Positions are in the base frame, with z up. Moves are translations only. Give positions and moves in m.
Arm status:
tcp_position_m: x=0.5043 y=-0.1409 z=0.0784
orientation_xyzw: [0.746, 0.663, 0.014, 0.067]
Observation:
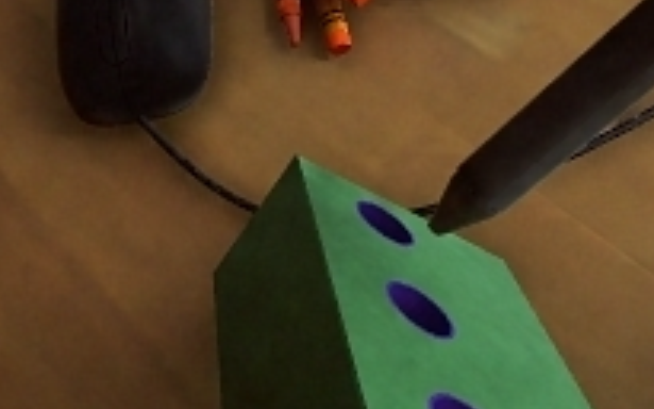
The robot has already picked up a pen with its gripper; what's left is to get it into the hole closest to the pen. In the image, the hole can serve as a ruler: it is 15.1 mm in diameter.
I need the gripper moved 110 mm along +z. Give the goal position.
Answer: x=0.5043 y=-0.1409 z=0.1884
